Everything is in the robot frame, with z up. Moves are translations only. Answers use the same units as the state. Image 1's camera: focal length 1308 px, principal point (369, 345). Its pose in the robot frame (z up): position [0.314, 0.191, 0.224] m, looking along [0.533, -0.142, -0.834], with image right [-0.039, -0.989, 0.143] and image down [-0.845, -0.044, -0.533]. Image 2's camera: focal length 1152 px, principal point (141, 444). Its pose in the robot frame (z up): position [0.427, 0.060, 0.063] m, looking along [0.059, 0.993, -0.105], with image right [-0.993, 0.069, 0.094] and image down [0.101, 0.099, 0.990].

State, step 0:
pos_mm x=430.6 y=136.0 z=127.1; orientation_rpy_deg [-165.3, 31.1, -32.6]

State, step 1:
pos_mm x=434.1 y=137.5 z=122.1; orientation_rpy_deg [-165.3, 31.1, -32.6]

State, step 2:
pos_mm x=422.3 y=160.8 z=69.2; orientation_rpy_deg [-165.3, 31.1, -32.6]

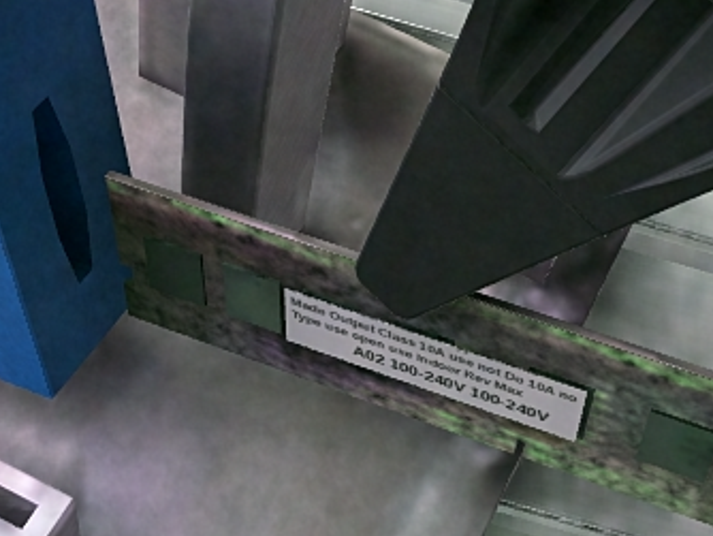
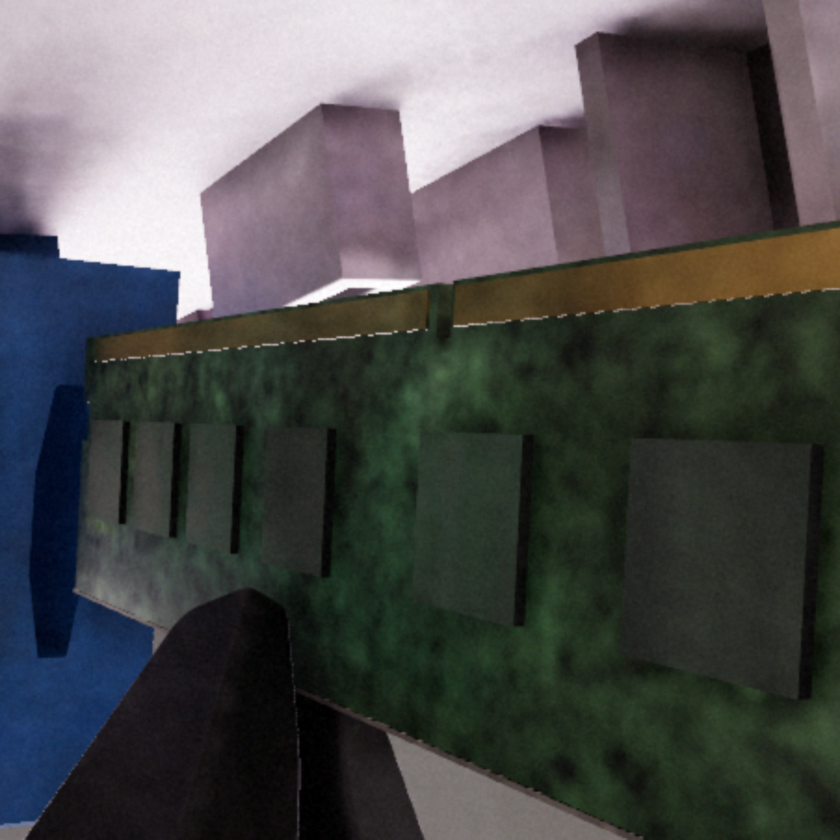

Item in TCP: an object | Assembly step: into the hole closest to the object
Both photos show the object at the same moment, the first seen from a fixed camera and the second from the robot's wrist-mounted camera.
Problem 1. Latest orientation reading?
[-165.3, 31.1, -32.6]

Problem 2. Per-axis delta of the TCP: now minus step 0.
x=-8.3 y=24.8 z=-57.9

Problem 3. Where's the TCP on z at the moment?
69.2 mm

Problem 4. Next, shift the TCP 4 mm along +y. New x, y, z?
x=422.3 y=164.8 z=69.2
